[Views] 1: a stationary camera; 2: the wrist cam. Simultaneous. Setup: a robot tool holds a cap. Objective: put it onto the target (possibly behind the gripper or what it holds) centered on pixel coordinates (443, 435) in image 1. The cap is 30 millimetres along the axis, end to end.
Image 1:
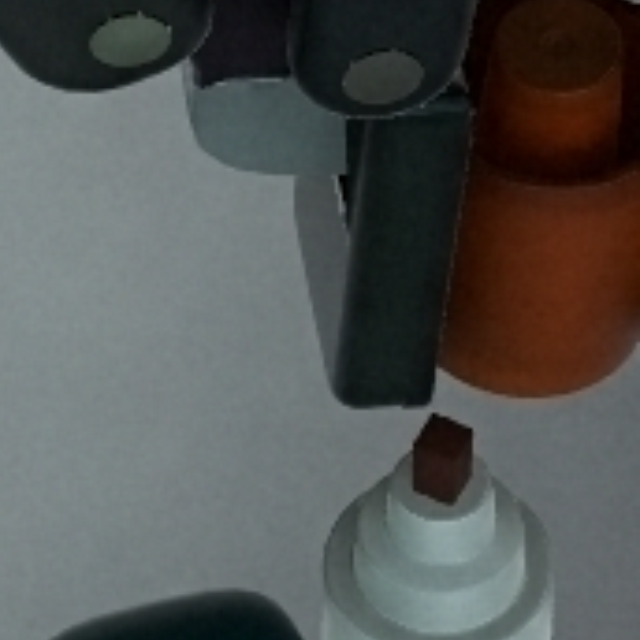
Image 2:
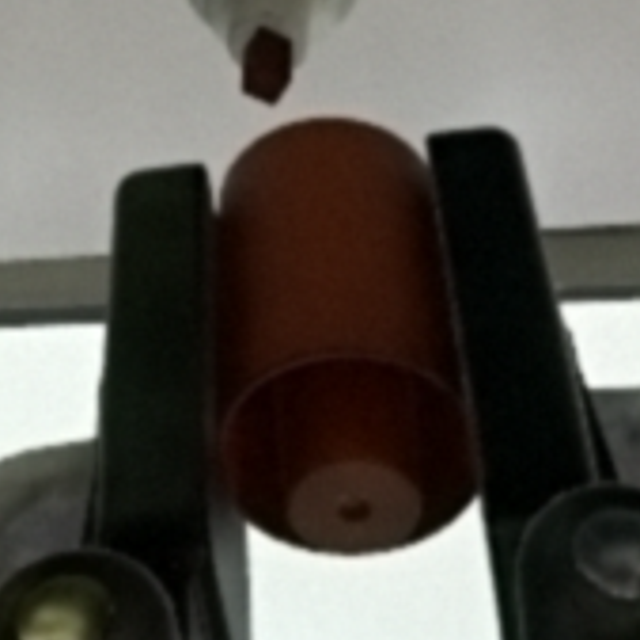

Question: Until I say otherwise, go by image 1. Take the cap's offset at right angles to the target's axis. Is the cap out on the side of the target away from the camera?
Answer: Yes
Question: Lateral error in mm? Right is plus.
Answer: 5.5 mm
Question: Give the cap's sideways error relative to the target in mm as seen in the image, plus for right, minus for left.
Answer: +5.5 mm
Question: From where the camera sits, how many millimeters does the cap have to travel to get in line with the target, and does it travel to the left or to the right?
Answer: 5.5 mm, to the left
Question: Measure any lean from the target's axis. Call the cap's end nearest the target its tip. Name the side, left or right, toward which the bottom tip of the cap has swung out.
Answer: left
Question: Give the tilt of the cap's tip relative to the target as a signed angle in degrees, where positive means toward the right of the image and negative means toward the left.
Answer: -3°
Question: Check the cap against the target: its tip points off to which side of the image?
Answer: Left
